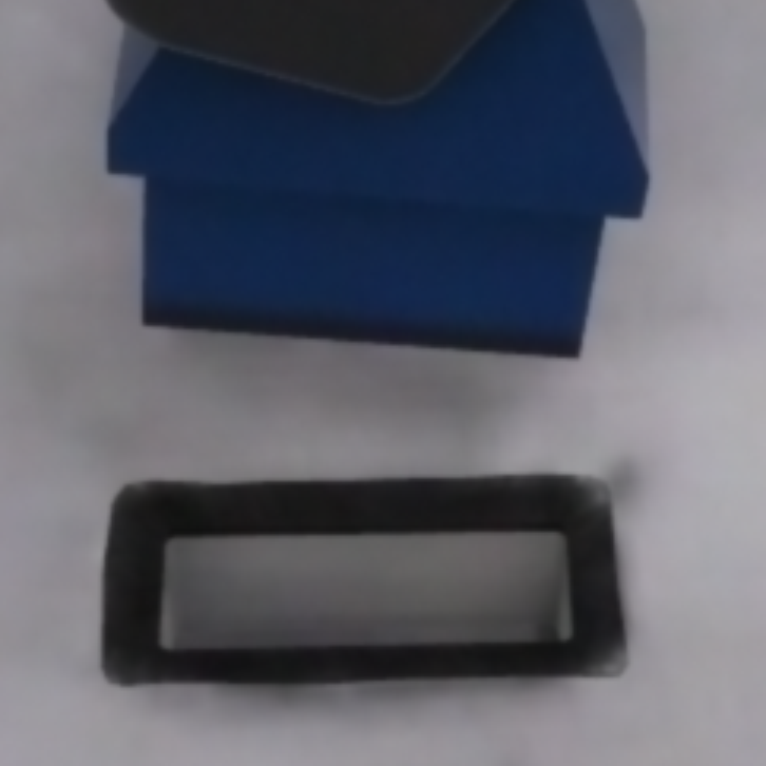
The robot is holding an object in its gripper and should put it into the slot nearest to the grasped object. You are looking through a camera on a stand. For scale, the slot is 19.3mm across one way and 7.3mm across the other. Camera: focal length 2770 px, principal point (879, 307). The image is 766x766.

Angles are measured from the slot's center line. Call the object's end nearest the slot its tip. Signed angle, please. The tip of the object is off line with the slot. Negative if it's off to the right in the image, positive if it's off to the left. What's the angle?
3.8°

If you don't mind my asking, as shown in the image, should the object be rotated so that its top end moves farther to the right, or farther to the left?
Its top end should move 3.8° farther to the left.

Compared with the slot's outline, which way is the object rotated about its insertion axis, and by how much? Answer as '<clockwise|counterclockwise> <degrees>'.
clockwise 2.8

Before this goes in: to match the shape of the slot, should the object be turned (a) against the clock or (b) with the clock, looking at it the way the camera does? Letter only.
a

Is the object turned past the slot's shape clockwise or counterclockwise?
clockwise
